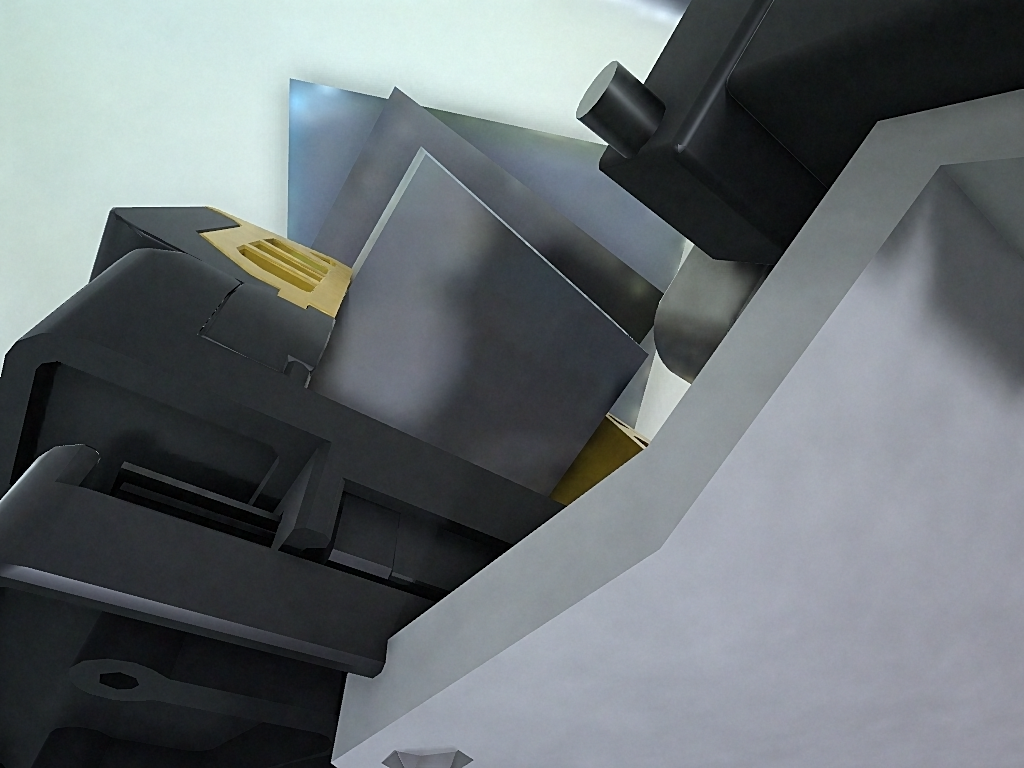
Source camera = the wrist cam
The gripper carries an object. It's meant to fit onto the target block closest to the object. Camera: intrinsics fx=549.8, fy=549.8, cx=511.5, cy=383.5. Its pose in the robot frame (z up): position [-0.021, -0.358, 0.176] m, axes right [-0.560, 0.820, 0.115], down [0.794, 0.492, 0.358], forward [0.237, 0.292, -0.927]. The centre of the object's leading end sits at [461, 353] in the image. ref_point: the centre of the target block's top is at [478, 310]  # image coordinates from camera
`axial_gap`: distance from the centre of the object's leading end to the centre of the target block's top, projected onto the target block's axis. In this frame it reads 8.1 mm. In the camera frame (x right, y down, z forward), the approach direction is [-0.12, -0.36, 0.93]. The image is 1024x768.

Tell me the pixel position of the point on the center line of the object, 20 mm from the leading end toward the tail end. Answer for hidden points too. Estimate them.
[470, 386]

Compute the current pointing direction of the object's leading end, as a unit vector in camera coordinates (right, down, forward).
[-0.18, -0.44, 0.88]

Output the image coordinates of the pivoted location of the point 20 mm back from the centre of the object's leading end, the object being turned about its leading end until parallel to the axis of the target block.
[464, 379]

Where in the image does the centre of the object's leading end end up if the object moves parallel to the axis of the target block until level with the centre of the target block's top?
[460, 344]

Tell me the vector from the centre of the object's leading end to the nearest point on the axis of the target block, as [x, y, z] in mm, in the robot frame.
[-10.7, -1.1, 0.0]

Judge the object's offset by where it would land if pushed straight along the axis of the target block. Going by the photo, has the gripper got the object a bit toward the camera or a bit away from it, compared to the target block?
A bit away from the camera, 9 mm.

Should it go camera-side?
Yes.

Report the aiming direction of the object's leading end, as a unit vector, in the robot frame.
[-0.04, -0.11, -0.99]

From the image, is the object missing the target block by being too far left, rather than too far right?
Yes

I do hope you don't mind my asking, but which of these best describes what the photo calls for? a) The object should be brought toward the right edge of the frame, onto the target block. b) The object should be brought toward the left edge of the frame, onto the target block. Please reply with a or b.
a

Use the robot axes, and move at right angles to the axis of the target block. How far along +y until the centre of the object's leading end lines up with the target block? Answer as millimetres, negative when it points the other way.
-1

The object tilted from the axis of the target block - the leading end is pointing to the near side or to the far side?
Near side

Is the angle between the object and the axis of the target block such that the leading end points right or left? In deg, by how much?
Left, 3°

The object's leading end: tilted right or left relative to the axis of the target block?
Left

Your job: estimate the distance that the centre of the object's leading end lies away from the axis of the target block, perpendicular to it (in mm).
11 mm
